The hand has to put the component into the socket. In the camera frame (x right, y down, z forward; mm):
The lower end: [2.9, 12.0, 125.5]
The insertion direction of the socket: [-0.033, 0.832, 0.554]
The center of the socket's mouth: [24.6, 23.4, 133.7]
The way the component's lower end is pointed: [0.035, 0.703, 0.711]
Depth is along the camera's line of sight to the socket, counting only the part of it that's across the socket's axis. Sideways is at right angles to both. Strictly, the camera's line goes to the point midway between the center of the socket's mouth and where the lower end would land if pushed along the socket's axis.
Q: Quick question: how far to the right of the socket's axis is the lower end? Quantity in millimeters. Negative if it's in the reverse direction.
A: -22
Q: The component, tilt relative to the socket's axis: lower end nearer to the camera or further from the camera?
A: Further
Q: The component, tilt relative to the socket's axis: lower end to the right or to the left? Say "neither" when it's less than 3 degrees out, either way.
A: neither
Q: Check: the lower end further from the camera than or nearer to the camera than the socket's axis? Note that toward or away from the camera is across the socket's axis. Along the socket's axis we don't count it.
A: Nearer
